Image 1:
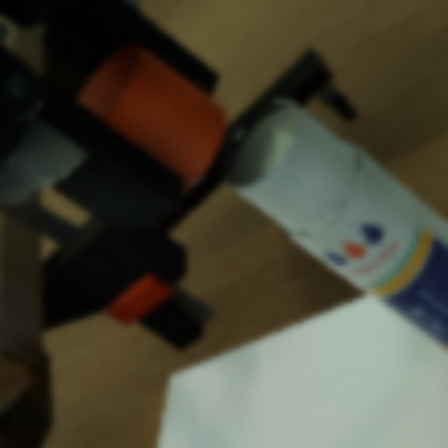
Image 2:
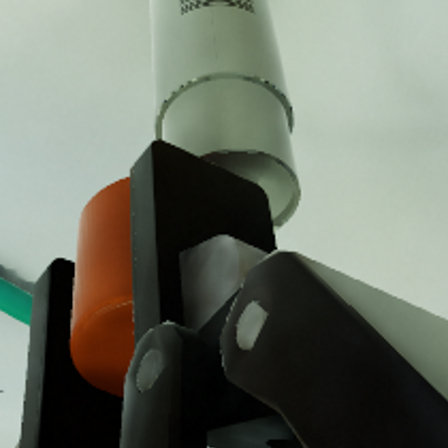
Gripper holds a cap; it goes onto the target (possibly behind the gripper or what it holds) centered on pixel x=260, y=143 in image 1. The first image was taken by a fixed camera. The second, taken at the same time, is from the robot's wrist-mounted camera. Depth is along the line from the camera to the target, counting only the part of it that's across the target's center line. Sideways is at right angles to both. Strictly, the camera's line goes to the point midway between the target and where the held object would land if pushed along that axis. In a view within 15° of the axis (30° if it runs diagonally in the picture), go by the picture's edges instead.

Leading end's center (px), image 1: (186, 154)
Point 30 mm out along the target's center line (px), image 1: (162, 68)
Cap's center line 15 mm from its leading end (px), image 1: (135, 119)
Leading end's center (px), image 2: (159, 231)
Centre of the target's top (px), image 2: (232, 198)
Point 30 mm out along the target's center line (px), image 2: (250, 338)
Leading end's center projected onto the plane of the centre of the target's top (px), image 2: (157, 188)
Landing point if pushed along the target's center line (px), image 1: (219, 178)
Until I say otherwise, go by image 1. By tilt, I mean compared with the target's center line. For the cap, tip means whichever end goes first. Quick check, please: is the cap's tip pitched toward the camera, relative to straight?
Yes
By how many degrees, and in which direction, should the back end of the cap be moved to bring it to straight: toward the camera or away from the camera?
2°, toward the camera
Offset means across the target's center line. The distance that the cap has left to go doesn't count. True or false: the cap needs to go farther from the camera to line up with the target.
False
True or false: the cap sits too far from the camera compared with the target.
True
